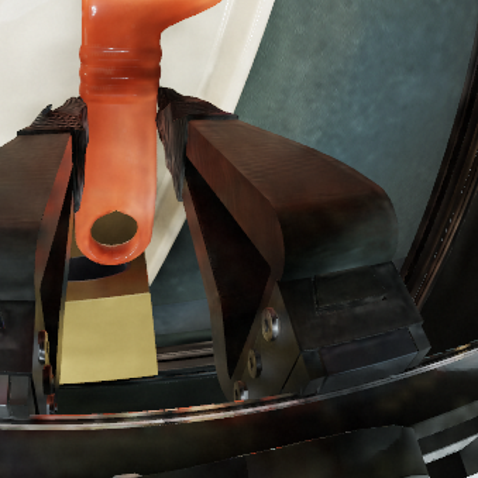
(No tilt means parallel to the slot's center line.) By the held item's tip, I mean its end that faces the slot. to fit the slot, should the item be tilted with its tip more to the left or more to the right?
right

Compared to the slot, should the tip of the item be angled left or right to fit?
Right.

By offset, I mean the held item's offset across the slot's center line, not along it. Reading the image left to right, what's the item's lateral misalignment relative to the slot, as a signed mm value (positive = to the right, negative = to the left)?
+8.8 mm

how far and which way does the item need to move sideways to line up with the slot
8.8 mm left

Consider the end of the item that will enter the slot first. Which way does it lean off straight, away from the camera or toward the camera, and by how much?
Toward the camera, 2.4°

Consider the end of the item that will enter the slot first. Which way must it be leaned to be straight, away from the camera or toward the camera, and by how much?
Away from the camera, 2.4°
